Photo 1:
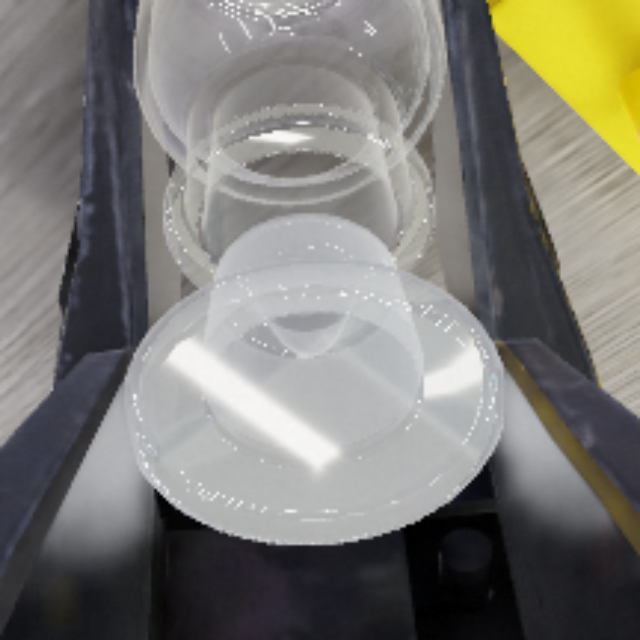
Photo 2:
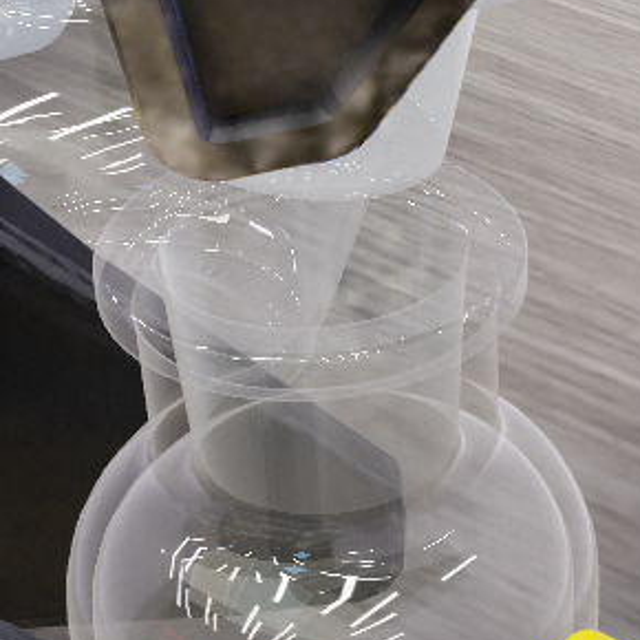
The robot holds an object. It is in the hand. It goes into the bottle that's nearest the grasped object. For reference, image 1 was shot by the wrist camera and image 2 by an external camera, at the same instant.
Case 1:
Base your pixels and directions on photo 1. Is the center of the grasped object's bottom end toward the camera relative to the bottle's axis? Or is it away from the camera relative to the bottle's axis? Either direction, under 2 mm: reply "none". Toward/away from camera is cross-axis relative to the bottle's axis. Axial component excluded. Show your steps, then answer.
Photo 1: leading end at (306, 289), bottle at (300, 229)
Photo 2: leading end at (303, 129), bottle at (312, 239)
Let g be the gap along the axis, d the offset away from photo 1's camera, and s the offset to the right in photo 1
s ≈ 0.2 mm
In photo 1 it looks 6.9 mm out along the axis: 0.7 g + 0.72 d = 6.9
In photo 2 it looks -0.1 mm across the axis (right is positive): -1.0 d + 0.06 s = -0.1
Solving: g = 9.7 mm, d = 0.1 mm
=> none
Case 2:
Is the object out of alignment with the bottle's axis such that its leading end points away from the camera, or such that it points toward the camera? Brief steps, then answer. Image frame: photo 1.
If it were straight, the object would be seen about 47° from end-on
It's seen about 39° from end-on
Its tail end leans 47 - 39 = 8° toward the camera, so its leading end points away from the camera
=> away
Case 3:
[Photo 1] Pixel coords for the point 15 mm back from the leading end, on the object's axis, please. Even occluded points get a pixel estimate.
(312, 379)
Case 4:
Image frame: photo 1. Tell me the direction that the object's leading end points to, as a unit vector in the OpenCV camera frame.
[-0.09, -0.59, 0.80]
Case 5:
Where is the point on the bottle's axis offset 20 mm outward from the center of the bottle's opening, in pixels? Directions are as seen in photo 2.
(294, 4)
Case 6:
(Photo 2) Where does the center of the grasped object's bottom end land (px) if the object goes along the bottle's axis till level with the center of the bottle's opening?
(311, 240)
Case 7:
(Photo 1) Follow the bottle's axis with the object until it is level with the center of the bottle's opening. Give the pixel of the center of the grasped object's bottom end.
(301, 229)
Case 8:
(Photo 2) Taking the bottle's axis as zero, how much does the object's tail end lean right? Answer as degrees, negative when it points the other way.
9
